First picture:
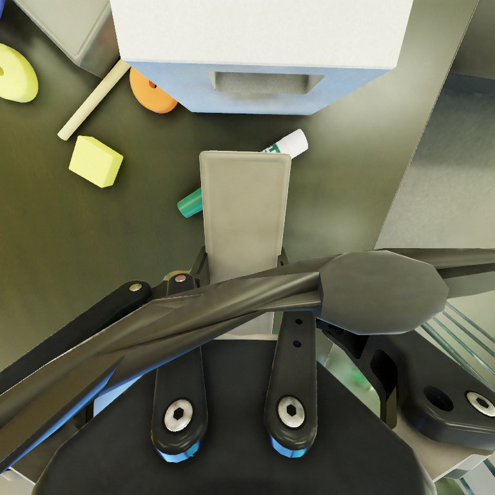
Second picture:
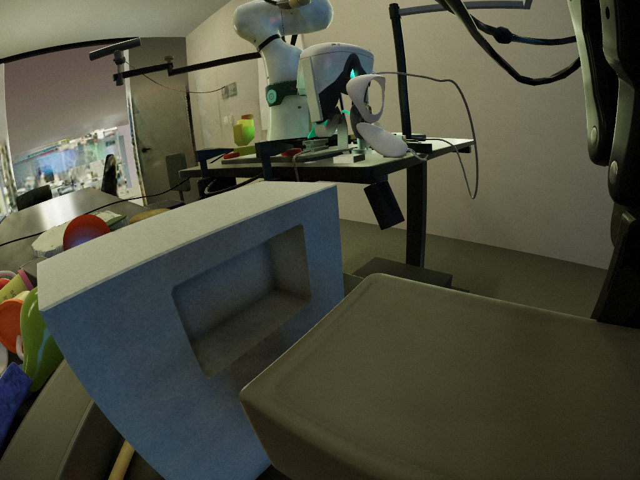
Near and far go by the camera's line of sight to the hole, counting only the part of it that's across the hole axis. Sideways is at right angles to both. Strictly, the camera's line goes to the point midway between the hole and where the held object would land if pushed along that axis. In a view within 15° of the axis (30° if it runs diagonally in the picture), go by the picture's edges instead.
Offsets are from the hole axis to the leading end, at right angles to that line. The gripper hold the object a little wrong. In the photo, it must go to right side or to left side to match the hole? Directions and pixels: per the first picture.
Right side
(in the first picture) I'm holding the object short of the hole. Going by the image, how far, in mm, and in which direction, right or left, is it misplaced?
8.0 mm, left
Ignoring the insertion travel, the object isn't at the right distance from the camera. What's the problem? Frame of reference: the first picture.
It's too far from the camera.
